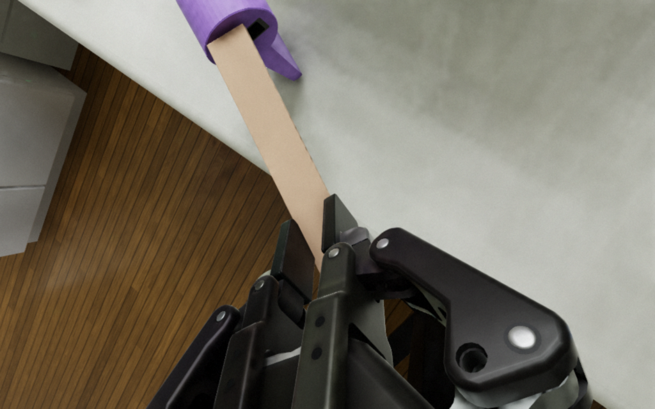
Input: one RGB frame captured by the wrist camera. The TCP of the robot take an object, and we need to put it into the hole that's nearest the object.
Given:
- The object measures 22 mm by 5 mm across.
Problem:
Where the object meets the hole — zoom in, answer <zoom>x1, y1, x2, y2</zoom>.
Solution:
<zoom>120, 0, 350, 230</zoom>
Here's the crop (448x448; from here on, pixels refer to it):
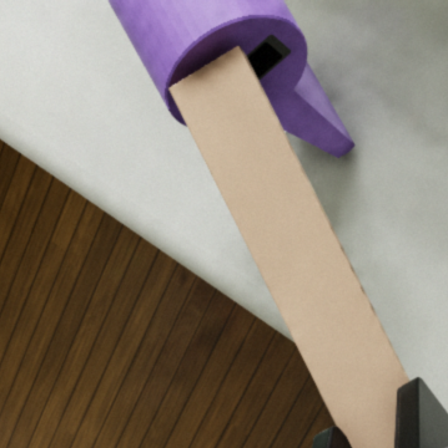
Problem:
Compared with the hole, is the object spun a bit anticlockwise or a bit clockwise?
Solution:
clockwise
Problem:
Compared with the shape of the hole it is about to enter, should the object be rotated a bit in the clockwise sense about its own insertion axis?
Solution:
No
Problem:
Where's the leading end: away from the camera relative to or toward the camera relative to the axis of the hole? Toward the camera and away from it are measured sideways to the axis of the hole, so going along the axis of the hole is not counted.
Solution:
Toward
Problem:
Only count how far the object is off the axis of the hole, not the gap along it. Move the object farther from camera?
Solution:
Yes
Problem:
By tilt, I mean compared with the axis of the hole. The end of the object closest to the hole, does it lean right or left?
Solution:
It leans right.
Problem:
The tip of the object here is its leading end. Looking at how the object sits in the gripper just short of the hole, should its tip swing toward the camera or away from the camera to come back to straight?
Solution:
Its tip should swing 1.6° away from the camera.
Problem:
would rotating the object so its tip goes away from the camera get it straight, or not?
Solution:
yes
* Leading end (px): (207, 71)
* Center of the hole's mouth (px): (240, 80)
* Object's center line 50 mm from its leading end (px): (290, 236)
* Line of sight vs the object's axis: 56.3 degrees
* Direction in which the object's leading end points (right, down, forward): [-0.45, -0.89, 0.04]
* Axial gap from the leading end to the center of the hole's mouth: 1.9 mm
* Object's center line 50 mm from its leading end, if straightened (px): (296, 231)
